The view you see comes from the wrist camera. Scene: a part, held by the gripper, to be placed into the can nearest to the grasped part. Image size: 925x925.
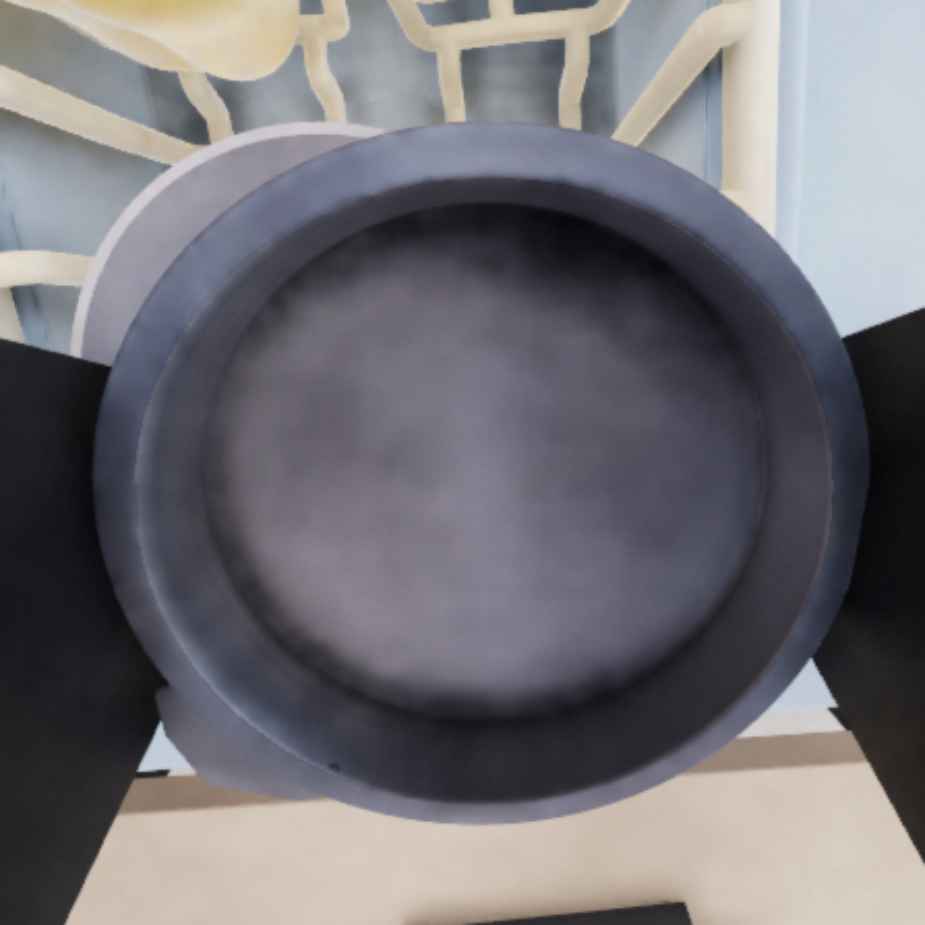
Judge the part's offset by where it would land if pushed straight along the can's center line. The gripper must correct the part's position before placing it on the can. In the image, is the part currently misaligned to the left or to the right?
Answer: To the right

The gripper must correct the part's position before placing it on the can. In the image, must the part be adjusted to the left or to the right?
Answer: To the left

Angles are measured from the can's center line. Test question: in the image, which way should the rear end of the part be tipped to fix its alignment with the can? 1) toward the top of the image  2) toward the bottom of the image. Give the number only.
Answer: 1

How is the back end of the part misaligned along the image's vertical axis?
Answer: Tilted down

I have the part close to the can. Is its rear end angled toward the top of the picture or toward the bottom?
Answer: Bottom

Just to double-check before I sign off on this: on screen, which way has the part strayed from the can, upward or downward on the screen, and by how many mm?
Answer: Downward, 7.6 mm

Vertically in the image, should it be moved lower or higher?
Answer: Higher

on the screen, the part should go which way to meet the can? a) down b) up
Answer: b
